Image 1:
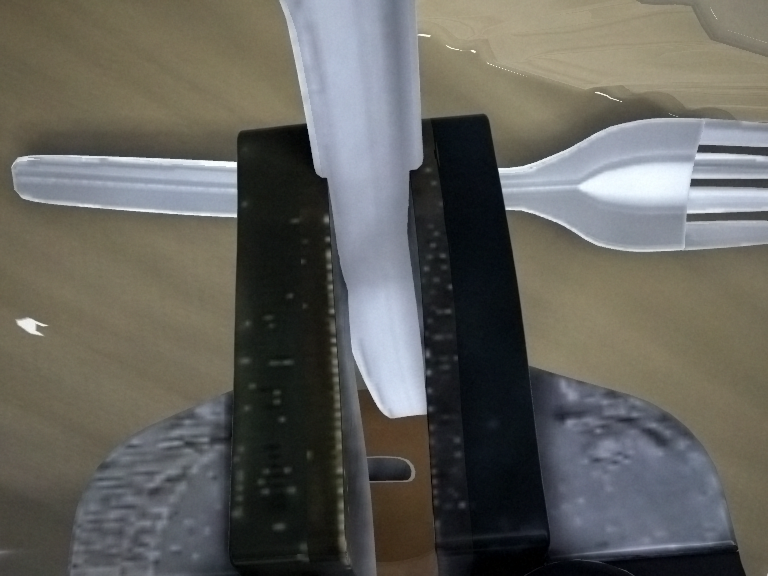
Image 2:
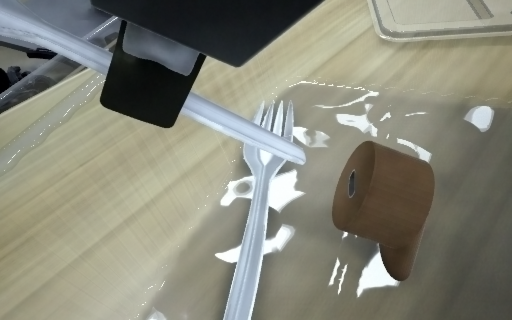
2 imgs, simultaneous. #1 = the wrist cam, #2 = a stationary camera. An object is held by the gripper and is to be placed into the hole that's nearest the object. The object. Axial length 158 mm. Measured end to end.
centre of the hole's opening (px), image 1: [377, 469]
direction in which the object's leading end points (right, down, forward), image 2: [0.84, 0.34, 0.43]
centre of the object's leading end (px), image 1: [410, 411]
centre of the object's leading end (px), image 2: [304, 157]
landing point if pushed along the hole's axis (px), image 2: [354, 175]
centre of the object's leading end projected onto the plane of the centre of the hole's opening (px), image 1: [395, 477]

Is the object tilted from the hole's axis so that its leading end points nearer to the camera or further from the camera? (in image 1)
further
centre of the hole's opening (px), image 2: [351, 184]
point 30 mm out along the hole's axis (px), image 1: [399, 361]
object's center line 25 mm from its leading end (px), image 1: [396, 354]
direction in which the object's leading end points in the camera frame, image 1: [0.10, 0.43, 0.90]

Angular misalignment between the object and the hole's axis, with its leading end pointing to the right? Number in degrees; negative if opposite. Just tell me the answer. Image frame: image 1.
8.5

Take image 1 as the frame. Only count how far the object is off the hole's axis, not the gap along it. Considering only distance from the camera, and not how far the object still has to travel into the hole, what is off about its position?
It is too close to the camera
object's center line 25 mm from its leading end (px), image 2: [246, 132]

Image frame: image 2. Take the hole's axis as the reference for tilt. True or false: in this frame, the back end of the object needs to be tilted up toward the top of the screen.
False
